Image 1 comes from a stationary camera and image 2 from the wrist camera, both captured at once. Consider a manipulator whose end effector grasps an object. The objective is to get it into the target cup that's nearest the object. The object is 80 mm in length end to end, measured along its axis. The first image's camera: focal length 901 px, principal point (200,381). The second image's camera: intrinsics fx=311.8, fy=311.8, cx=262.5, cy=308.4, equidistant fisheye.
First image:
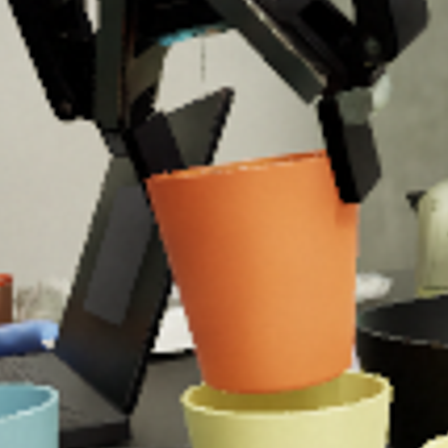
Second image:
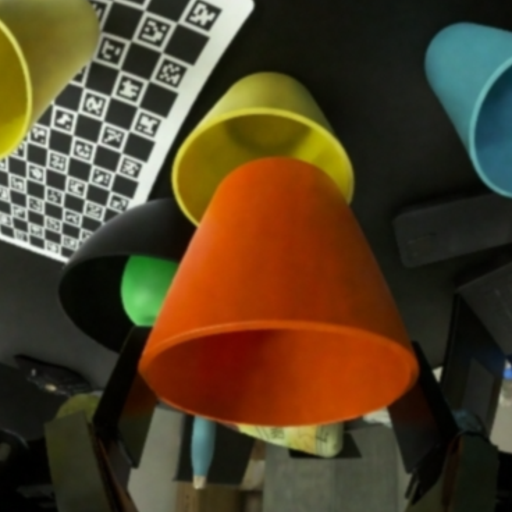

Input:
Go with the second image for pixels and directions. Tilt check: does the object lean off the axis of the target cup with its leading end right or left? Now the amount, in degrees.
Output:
left, 1°

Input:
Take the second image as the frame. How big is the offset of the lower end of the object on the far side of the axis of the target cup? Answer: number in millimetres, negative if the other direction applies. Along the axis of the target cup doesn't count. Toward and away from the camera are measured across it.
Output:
+9

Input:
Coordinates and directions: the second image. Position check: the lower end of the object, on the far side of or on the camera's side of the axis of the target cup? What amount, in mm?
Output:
far side, 9 mm

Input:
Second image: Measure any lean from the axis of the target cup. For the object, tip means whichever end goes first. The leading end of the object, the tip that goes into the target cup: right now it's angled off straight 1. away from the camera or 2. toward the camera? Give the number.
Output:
1

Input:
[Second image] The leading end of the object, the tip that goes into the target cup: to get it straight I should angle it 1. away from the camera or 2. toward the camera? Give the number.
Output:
2
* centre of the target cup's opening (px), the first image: (284,389)
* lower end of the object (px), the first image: (277,373)
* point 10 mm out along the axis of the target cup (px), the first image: (283,363)
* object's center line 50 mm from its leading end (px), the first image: (261,245)
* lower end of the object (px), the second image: (278,213)
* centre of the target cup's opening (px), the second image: (262,191)
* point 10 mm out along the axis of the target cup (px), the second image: (260,206)
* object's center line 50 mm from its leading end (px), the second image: (279,307)
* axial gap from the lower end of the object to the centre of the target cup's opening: 4 mm
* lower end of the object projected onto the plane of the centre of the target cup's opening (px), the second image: (278,207)
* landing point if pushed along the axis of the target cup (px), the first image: (278,384)

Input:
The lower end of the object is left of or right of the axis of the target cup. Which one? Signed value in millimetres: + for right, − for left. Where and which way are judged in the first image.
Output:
-2

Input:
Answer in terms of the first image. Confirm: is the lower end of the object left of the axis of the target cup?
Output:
yes
